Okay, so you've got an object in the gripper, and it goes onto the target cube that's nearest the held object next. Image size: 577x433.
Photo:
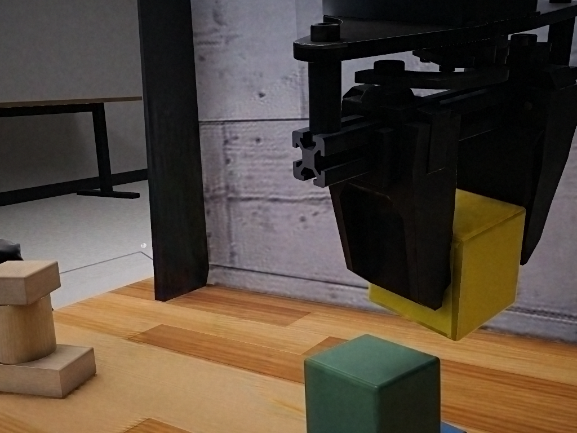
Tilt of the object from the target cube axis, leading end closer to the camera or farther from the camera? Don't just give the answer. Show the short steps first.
Leading end at [441, 302]
10 mm back along its center line: [443, 270]
If it were straight, that would be at [440, 268]
The difference has a component of 2.0 px closer to the camera
At about 1.01 px/mm, that's 2.0 / 1.01 = 2.0 mm
Its top leans asin(2.0 / 10) = 12° that way, so its leading end points farther from the camera
Answer: farther
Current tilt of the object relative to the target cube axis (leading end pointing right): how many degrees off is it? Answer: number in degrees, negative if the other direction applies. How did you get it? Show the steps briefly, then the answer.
Leading end at [441, 302]
10 mm back along its center line: [443, 270]
If it were straight, that would be at [440, 268]
The difference has a component of 1.8 px right
At about 3.72 px/mm, that's 1.8 / 3.72 = 0.5 mm
Its top leans asin(0.5 / 10) = 3° that way, so its leading end points left
Answer: -3
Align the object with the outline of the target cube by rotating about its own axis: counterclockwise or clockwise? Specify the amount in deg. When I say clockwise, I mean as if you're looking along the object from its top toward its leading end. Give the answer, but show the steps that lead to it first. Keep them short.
Across its leading end, its midline runs from [398, 284] to [488, 323]
Matched to the target cube, that would run from [399, 284] to [488, 323]
So it's rolled about 1° counterclockwise
Answer: clockwise, 1°
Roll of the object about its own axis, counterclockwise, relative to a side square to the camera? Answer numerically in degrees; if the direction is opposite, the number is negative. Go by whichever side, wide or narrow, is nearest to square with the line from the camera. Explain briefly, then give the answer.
Across its leading end, its midline runs from [398, 284] to [488, 323]
Square to the camera, that would run from [386, 297] to [497, 307]
So it's rolled about 34° clockwise
Answer: -34
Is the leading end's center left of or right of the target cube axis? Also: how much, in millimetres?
right, 20.3 mm
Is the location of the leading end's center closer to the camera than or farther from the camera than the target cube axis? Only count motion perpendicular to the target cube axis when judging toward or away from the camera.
closer
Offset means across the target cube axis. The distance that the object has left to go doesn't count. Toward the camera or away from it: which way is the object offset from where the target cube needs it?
Toward
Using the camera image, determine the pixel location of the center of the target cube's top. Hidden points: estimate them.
[371, 356]
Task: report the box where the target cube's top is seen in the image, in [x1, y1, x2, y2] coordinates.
[301, 331, 442, 388]
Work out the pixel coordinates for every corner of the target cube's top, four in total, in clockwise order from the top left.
[301, 357], [366, 331], [442, 356], [376, 388]
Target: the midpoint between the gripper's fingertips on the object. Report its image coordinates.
[449, 267]
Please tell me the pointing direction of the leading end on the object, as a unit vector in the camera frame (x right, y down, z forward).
[0.04, 0.92, 0.39]
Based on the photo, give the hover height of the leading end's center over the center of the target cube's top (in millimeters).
19.2 mm
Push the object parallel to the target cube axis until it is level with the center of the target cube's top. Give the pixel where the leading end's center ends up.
[441, 366]
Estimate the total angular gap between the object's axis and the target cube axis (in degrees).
12°
